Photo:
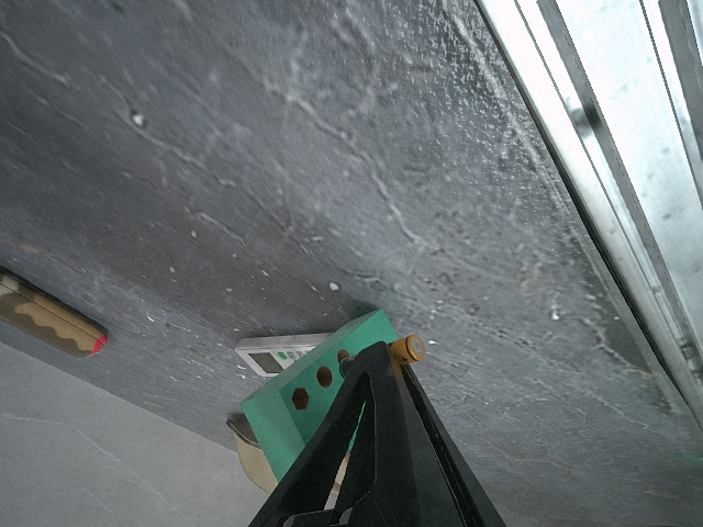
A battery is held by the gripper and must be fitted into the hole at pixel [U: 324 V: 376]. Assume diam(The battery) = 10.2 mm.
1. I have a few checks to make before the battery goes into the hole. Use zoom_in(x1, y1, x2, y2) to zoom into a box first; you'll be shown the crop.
zoom_in(280, 320, 390, 430)
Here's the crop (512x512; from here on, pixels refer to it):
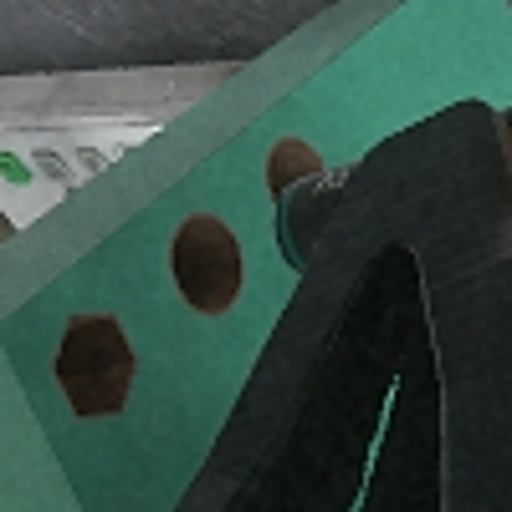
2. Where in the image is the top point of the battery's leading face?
[293, 182]
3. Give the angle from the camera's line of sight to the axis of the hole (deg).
44
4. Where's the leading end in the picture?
[306, 230]
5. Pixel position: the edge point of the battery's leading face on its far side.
[340, 220]
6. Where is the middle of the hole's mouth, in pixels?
[207, 263]
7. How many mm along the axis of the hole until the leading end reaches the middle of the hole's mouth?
22.8 mm
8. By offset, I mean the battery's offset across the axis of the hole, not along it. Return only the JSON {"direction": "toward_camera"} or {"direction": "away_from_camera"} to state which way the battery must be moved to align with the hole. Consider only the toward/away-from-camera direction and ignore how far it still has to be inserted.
{"direction": "away_from_camera"}
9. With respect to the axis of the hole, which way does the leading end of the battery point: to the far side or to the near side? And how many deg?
5 degrees to the far side
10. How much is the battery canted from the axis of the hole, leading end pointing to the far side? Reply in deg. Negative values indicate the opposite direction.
5
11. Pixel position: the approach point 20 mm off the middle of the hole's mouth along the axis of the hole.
[331, 226]
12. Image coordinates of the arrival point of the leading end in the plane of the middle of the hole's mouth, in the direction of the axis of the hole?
[163, 274]
